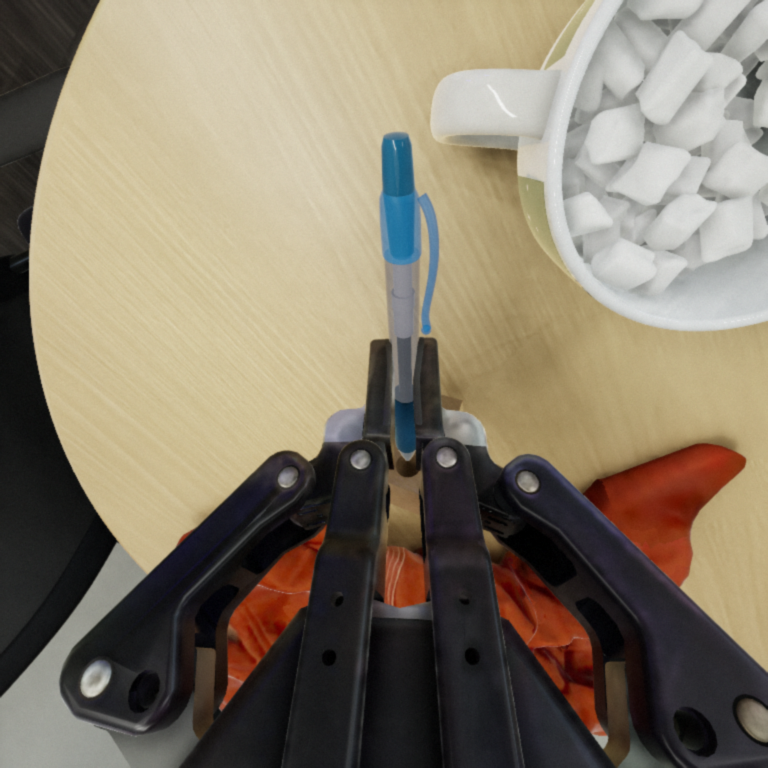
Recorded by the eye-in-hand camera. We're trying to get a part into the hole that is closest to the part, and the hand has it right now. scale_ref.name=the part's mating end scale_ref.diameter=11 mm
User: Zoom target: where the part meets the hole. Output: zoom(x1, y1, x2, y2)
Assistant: zoom(360, 410, 460, 510)
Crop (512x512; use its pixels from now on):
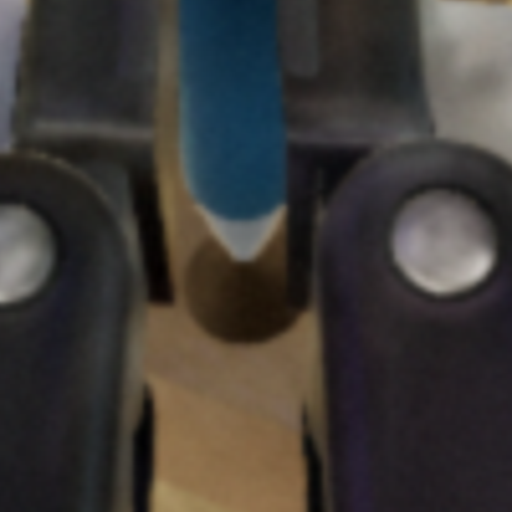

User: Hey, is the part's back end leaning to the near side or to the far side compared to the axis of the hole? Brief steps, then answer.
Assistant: If it were straight, the part would be seen about 25° from end-on
It's seen about 28° from end-on
Its back end leans 28 - 25 = 3° to the far side, so its leading end points to the near side
Answer: far side

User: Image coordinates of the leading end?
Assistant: [244, 253]

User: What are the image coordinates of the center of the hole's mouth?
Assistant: [246, 283]

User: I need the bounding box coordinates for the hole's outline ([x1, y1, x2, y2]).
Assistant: [182, 224, 311, 344]

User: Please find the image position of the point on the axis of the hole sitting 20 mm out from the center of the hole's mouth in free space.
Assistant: [225, 192]

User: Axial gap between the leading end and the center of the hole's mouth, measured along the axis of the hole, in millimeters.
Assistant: 7.2 mm

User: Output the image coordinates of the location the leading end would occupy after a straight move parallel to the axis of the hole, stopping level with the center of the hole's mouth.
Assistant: [251, 284]
